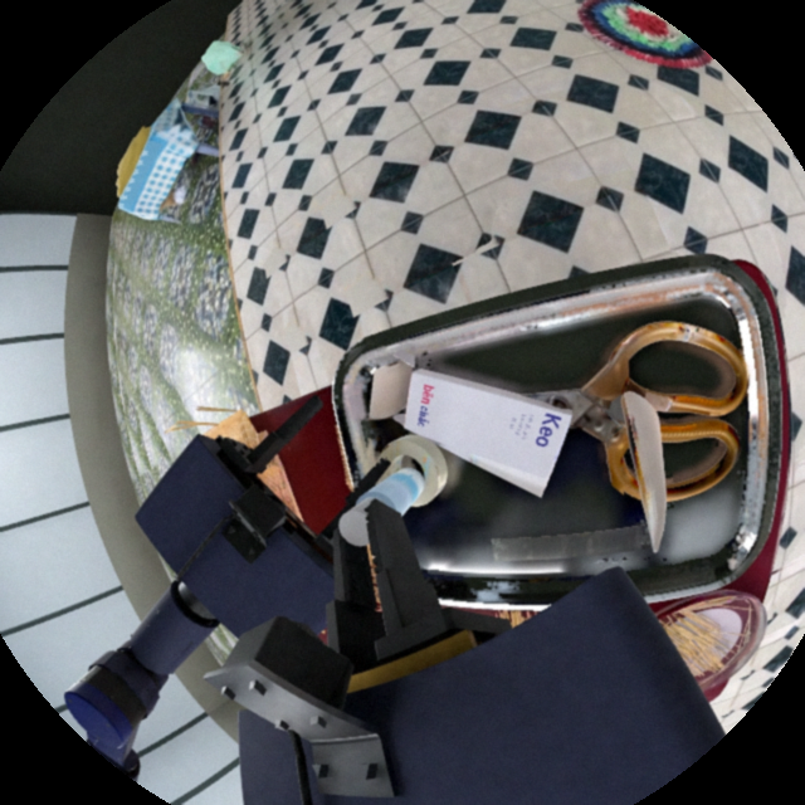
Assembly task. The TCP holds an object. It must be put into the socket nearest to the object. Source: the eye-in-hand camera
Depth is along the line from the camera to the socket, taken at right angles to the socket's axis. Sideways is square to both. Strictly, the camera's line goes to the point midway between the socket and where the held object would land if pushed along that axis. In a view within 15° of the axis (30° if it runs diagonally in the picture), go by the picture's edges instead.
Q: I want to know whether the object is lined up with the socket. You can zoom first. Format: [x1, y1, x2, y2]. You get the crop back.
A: [330, 400, 470, 540]
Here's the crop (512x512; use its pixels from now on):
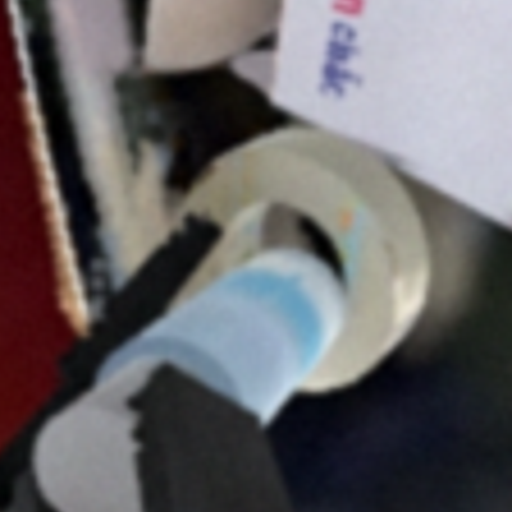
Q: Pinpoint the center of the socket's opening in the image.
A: [281, 272]
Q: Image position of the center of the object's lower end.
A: [287, 303]
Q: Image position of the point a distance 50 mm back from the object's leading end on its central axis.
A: [198, 384]
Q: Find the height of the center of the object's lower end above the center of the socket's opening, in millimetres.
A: 5.5 mm
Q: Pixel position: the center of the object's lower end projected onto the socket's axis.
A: [267, 282]
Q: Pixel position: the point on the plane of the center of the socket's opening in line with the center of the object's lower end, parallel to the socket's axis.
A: [301, 293]
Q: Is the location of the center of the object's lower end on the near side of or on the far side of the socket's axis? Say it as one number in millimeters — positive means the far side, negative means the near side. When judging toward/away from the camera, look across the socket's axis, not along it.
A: -0.9
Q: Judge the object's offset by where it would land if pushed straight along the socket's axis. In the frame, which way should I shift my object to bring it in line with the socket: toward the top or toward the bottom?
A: top
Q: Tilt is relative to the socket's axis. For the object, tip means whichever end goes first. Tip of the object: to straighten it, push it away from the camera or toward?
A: Toward
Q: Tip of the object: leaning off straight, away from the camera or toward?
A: Away
